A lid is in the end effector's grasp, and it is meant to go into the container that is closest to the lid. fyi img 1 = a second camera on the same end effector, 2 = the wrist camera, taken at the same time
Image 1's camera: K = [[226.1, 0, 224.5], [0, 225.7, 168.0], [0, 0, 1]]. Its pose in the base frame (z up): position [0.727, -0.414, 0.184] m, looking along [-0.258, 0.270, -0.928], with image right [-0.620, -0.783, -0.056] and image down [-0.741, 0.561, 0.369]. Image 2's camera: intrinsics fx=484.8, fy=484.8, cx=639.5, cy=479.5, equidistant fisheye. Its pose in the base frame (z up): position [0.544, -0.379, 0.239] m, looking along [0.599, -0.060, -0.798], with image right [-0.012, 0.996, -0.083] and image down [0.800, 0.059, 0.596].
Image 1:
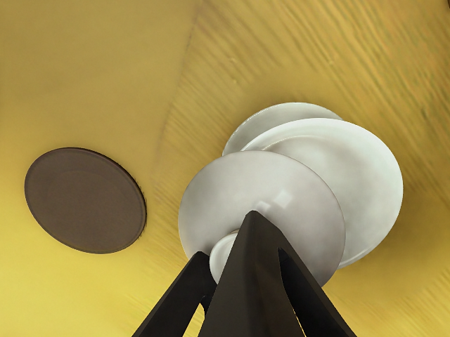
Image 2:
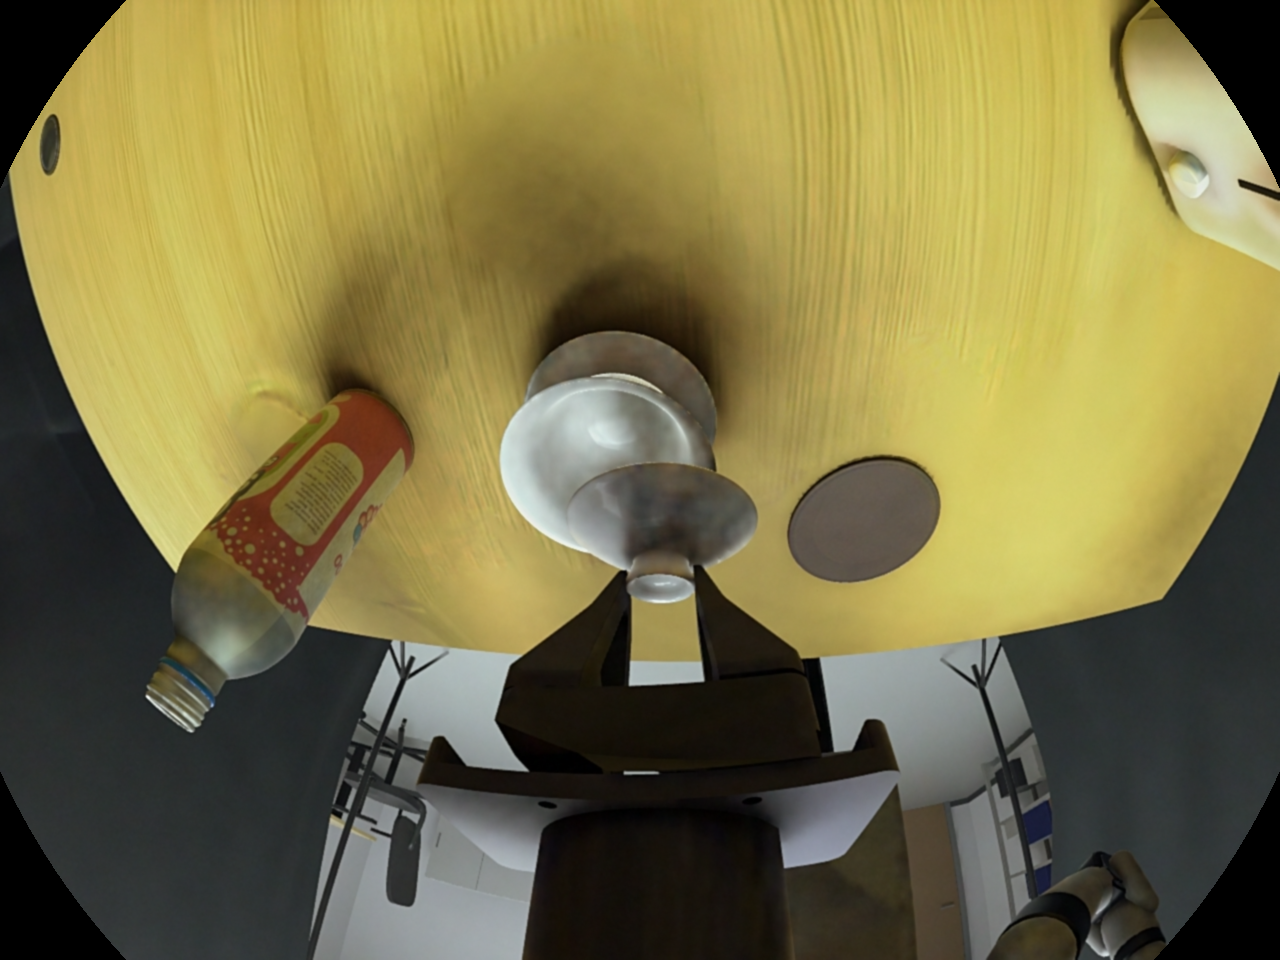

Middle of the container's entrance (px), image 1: (305, 209)
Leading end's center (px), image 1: (254, 230)
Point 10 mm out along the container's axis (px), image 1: (312, 221)
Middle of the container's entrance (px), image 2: (606, 478)
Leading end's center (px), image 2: (661, 522)
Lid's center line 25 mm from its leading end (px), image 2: (660, 580)
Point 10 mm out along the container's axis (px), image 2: (602, 493)
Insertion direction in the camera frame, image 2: [0.08, -0.60, 0.80]
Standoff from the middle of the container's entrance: 11.4 mm
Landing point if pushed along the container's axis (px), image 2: (663, 504)
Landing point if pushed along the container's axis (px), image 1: (253, 216)

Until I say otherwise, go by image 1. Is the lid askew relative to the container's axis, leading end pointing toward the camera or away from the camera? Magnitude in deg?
Away, 13 deg

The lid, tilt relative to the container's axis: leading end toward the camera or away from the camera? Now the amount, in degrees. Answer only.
Away, 13 deg

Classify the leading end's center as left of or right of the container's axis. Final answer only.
Left

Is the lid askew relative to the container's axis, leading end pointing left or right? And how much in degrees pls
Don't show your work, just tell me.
Right, 7 deg

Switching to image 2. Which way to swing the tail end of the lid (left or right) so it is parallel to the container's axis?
Left

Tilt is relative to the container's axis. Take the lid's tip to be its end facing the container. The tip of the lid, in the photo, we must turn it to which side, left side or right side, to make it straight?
right
